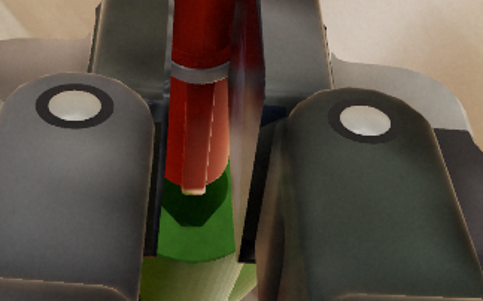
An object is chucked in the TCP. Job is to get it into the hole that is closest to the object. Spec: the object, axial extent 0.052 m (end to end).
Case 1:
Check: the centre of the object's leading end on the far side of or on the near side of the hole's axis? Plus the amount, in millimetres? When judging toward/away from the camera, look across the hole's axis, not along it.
4.6 mm to the near side
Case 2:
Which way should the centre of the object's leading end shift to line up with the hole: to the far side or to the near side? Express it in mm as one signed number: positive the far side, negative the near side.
4.6
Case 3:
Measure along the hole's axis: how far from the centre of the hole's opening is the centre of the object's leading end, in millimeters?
18.5 mm
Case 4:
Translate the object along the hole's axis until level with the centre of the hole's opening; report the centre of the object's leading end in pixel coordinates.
x=179, y=209
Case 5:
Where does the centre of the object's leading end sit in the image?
x=191, y=159
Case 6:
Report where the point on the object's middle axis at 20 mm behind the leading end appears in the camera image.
x=196, y=92
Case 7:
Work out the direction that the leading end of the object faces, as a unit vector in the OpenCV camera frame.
[-0.04, 0.46, 0.89]
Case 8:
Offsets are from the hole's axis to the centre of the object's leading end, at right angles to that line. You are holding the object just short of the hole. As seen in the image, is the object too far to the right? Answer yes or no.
No
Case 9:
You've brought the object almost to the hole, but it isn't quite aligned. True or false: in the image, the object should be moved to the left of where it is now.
False
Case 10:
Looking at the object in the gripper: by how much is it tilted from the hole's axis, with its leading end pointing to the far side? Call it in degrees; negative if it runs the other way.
1
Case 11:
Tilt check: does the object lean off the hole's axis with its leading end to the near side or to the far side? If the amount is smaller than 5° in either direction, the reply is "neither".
neither
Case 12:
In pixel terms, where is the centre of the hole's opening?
x=189, y=186
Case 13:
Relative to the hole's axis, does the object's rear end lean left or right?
Left
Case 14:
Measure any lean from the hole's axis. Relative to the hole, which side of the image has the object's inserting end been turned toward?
Right
